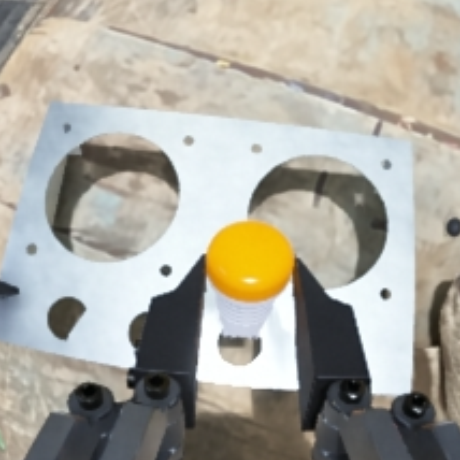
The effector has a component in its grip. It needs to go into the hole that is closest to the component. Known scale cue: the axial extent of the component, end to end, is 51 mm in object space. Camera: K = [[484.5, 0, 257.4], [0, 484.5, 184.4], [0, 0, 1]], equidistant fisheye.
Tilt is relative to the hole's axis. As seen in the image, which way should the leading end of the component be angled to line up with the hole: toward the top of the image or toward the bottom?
top

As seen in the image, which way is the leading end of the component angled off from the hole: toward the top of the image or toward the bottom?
bottom

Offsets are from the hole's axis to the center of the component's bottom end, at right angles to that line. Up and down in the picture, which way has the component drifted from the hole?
Up

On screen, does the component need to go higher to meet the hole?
No

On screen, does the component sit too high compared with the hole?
Yes

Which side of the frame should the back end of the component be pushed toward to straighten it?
Left

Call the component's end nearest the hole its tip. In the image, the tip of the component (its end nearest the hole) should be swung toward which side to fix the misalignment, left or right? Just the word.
right

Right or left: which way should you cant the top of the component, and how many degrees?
Left, 2.0 degrees
